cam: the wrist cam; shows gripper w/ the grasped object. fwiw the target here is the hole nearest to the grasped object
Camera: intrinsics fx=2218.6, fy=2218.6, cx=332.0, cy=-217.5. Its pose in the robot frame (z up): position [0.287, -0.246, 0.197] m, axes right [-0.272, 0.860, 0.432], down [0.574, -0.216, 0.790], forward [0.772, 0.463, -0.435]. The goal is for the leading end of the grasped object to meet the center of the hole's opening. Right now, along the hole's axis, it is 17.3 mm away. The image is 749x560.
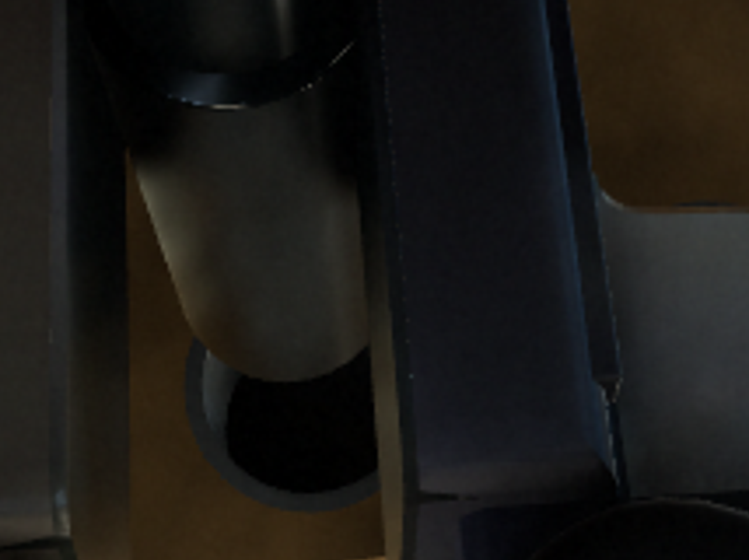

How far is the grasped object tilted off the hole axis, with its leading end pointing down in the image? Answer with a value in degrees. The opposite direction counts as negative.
1

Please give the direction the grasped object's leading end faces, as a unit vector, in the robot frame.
[0.94, 0.33, 0.01]

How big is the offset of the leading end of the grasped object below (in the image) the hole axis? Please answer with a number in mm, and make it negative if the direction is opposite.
-2

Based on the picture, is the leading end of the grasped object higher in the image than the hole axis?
yes

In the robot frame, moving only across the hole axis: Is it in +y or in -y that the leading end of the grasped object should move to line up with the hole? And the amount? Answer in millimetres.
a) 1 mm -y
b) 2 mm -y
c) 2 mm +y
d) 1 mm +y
a

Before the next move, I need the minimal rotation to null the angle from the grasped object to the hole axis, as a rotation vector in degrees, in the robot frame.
[0, 1, 2]

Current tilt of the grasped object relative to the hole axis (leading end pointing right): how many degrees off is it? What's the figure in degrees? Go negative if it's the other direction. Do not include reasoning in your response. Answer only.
-1

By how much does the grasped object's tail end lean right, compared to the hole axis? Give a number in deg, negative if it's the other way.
1
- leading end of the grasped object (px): [286, 275]
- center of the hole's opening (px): [310, 380]
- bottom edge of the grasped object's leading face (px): [285, 384]
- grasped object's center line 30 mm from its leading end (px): [248, 79]
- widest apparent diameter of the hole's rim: 221 px
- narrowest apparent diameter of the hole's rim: 214 px
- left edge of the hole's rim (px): [201, 382]
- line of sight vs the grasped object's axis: 17 degrees
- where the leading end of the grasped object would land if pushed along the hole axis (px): [308, 347]
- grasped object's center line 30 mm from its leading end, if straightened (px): [233, 96]
